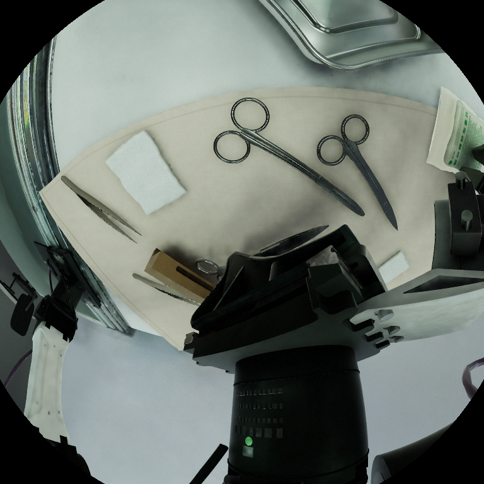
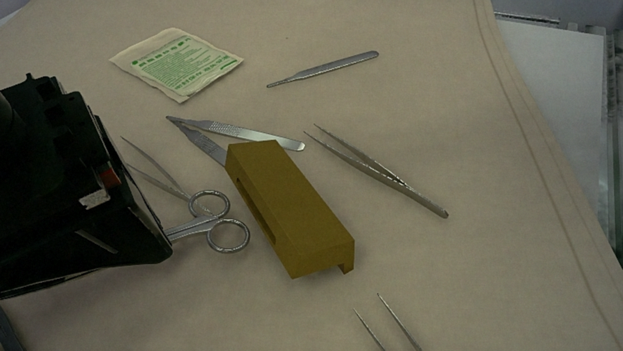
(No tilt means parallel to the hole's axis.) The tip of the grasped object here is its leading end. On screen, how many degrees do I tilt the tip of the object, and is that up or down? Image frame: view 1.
8°, up
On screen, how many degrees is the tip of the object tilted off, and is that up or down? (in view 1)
8°, down
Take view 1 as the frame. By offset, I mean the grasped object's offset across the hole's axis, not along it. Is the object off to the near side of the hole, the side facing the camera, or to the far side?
far
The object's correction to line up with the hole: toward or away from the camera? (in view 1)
Toward
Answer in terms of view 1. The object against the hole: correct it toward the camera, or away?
toward the camera
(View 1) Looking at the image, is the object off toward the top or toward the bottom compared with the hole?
It's off toward the top of the image.
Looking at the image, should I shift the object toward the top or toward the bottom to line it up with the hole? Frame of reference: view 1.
Shift it toward the bottom of the image.
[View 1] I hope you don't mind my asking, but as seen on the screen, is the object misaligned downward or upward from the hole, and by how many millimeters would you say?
Upward, 4 mm
